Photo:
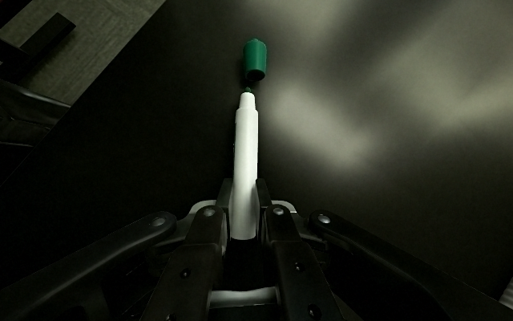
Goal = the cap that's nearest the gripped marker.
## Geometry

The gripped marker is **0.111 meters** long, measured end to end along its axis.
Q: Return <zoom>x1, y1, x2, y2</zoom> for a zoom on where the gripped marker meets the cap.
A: <zoom>200, 50, 300, 150</zoom>
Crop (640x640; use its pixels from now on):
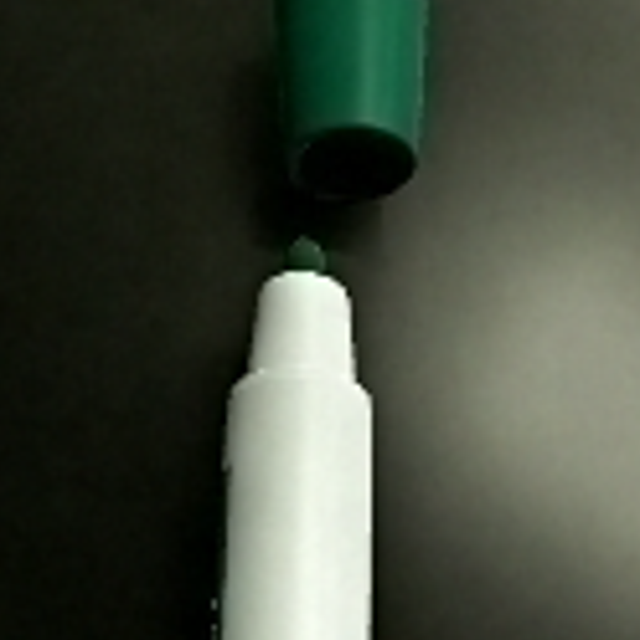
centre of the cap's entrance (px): x=350, y=167
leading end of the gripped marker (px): x=305, y=246
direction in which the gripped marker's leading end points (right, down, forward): [0.02, -0.99, 0.16]
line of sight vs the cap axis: 58 deg
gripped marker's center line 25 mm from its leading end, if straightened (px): x=300, y=440

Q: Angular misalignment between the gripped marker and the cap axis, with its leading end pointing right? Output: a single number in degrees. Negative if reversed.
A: 0

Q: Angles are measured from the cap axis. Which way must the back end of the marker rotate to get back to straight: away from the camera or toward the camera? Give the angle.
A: Away from the camera, 6°

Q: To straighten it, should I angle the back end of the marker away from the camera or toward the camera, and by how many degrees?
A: Away from the camera, 6 degrees
